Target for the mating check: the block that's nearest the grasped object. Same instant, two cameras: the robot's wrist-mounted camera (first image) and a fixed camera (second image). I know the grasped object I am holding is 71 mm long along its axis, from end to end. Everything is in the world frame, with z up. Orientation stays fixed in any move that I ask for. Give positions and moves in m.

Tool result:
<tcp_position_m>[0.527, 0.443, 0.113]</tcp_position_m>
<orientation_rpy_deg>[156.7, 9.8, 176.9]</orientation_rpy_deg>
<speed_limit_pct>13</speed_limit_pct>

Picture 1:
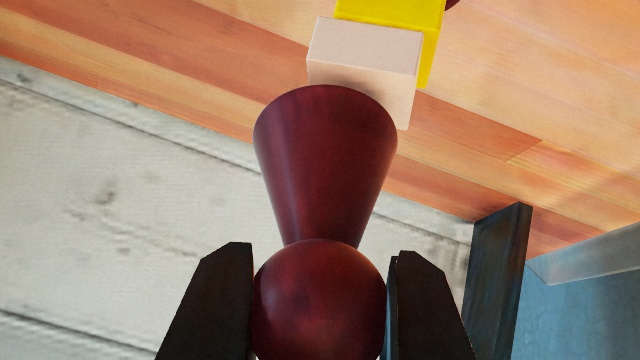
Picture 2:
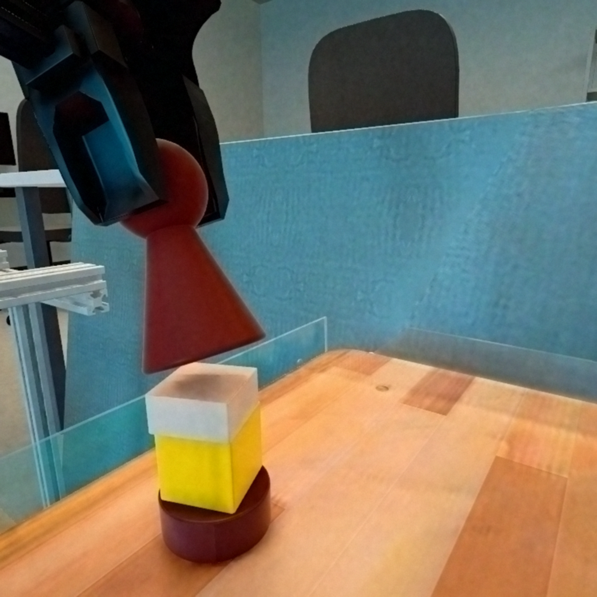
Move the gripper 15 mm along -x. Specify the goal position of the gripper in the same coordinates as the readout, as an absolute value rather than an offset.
[0.512, 0.443, 0.113]
